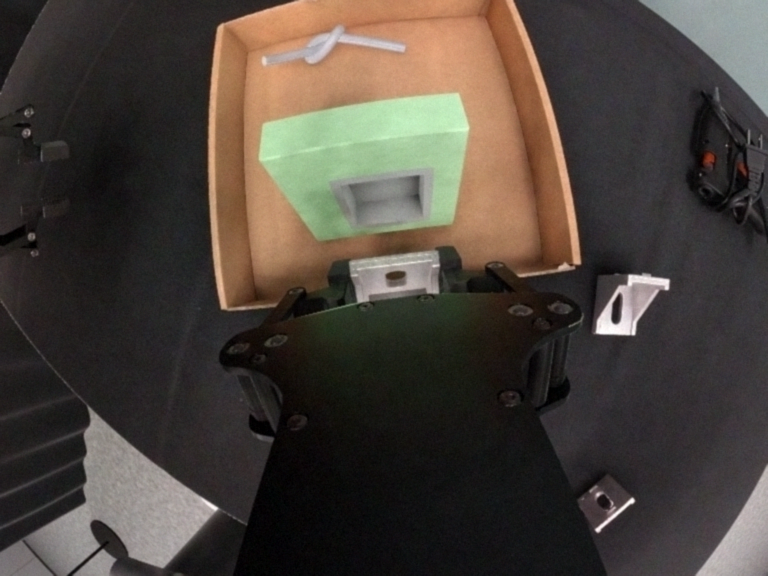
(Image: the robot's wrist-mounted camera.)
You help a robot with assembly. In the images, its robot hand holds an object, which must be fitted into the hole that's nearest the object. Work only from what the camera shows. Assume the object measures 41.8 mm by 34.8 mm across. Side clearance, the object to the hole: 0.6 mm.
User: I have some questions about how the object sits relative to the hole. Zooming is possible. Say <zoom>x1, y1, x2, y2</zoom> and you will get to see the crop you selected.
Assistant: <zoom>240, 90, 460, 310</zoom>
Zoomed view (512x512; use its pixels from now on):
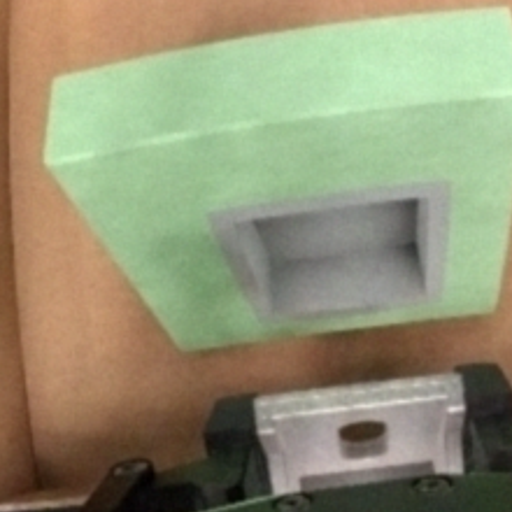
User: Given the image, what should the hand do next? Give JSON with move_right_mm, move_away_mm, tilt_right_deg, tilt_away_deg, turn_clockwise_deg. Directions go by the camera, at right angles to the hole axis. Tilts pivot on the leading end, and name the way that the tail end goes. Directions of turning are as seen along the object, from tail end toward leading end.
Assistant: {"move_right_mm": -0.5, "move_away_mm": -0.4, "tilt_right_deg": -1, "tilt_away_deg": 2, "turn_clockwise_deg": -2}
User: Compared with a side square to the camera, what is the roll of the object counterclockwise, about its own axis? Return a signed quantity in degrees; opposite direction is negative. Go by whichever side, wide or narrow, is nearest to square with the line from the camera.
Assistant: 0
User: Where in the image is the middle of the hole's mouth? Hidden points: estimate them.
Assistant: [340, 263]
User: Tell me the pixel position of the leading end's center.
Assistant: [360, 416]
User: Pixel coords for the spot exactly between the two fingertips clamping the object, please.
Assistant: [362, 431]
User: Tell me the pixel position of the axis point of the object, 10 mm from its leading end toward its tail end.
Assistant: [366, 466]
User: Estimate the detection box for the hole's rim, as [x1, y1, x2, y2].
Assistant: [231, 196, 428, 318]
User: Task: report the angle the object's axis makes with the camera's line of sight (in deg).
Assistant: 70
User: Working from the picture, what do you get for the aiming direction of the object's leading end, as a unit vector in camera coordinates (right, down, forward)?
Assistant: [-0.11, -0.95, 0.30]
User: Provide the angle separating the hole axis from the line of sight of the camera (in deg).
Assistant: 61
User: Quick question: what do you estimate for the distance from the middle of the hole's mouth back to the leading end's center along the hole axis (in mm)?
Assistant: 32.9
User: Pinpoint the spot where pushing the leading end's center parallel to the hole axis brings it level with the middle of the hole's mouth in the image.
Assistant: [343, 264]
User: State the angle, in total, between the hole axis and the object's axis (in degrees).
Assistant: 2
